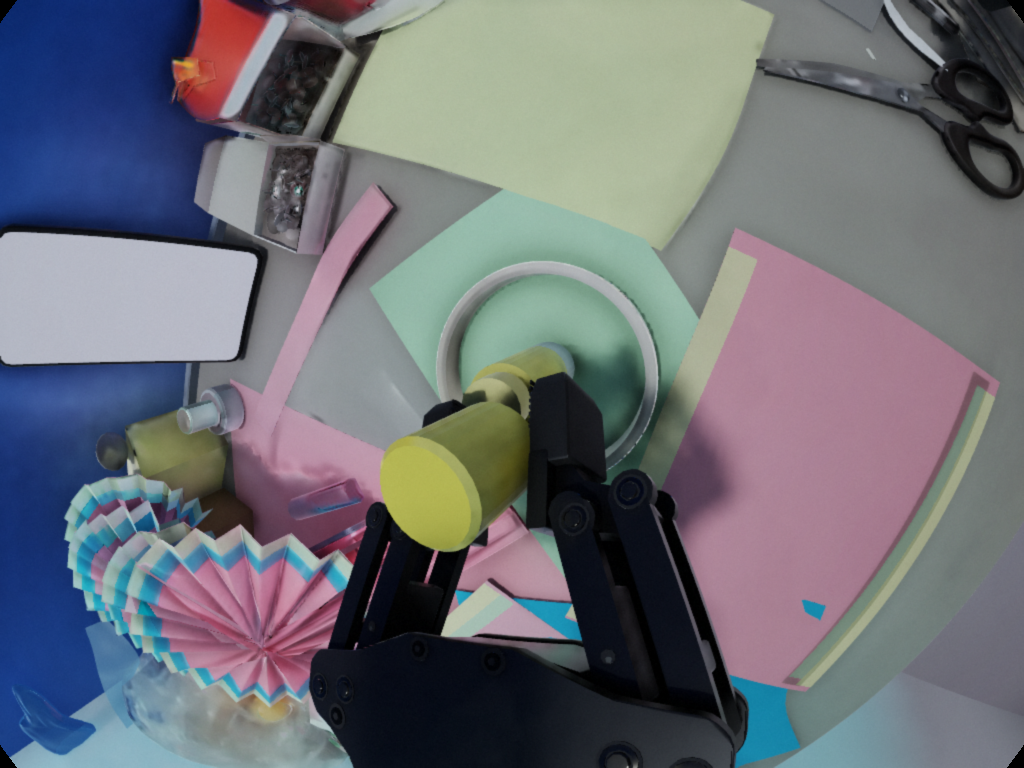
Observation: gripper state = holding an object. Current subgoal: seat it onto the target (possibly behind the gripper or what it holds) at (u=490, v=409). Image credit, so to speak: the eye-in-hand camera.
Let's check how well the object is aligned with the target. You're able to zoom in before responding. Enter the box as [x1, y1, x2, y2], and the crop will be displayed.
[370, 300, 620, 550]
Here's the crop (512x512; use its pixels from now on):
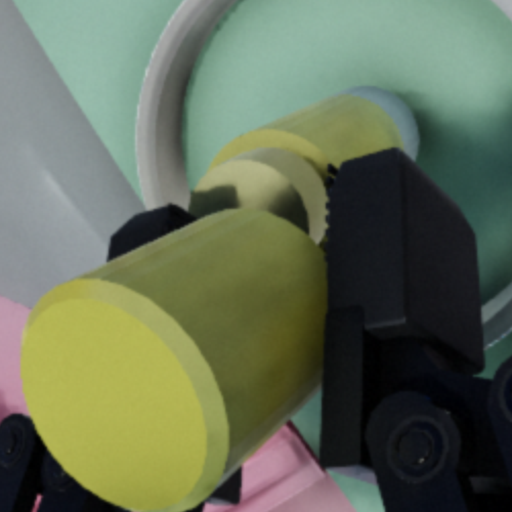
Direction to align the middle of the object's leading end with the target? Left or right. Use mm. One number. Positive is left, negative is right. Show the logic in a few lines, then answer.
Leading end at (254, 309), target at (246, 224)
Gap along the axis ≈ 21.9 mm
Pushed straight on, it lands at (316, 247)
Its miss has a component of 70.2 px right
Scale that way ≈ 7.72 px/mm
Offset = 70.2 / 7.72 = 9.1 mm
Answer: 9.1
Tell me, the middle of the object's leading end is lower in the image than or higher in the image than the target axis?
Lower
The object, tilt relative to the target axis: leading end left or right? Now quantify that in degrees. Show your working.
Leading end at (254, 309)
20 mm back along its center line: (136, 389)
If it were straight, that would be at (167, 393)
The difference has a component of 33.3 px left
At about 11.22 px/mm, that's 33.3 / 11.22 = 3.0 mm
Its rear end leans asin(3.0 / 20) = 9° that way, so its leading end points right
Answer: Right, 9°
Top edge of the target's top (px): (245, 159)
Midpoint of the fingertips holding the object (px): (289, 191)
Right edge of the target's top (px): (309, 229)
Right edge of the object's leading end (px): (350, 326)
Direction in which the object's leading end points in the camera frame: [0.45, -0.20, 0.87]
